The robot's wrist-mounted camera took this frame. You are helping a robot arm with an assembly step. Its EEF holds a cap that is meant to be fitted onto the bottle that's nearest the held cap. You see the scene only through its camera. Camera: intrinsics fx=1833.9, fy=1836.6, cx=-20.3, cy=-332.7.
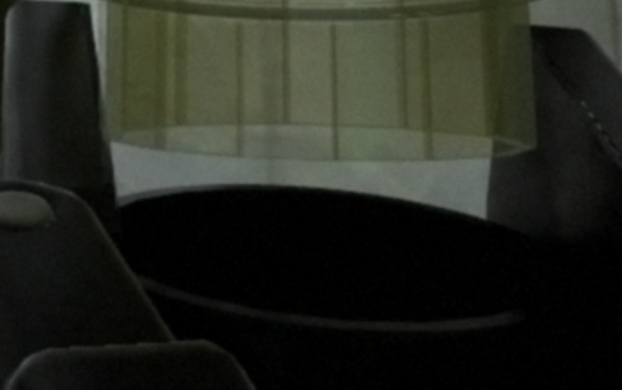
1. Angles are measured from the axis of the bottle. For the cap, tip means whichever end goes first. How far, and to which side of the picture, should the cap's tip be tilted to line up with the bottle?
4° to the left
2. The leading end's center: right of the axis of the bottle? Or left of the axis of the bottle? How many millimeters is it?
0.3 mm right
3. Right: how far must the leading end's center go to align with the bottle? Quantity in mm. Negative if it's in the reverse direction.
-0.3
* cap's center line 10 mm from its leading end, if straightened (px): (322, 379)
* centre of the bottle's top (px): (313, 144)
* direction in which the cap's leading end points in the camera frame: [0.05, -1.00, 0.03]
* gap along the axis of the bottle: 7.9 mm
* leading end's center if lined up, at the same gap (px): (315, 246)
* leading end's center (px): (319, 246)
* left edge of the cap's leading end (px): (67, 220)
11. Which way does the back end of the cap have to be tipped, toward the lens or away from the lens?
Toward the lens
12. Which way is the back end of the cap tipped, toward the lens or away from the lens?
Away from the lens
